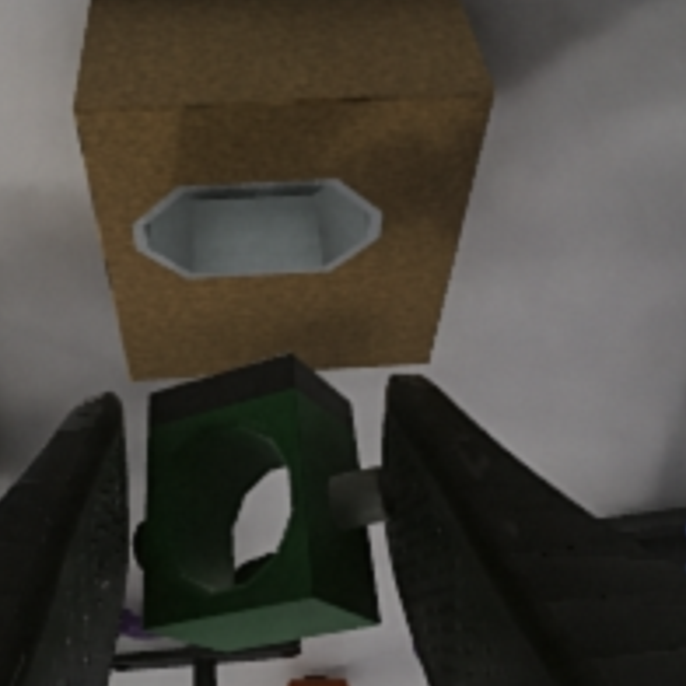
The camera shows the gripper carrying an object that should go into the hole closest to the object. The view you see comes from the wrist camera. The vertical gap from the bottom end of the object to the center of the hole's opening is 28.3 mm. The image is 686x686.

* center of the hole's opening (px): (258, 231)
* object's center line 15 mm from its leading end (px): (259, 512)
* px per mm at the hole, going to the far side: 3.7
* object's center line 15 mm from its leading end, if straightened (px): (258, 509)
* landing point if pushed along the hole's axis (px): (244, 232)
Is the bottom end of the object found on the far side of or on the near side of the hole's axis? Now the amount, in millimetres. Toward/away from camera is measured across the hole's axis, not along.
0.1 mm to the far side
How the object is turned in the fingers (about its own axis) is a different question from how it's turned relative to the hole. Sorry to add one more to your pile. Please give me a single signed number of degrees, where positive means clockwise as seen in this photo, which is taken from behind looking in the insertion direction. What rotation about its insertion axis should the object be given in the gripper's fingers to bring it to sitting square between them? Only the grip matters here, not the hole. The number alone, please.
28
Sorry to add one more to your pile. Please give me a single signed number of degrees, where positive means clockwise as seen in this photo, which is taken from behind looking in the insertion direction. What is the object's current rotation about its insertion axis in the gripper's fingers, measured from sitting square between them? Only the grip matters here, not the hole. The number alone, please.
-28
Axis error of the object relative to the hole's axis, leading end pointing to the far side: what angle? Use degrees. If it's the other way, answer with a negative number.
-5
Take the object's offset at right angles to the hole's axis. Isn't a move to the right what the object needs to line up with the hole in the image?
Yes
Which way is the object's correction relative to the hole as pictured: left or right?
Right
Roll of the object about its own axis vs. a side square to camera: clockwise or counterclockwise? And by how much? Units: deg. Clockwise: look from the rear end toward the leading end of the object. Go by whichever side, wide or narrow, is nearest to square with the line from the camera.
27 degrees counterclockwise
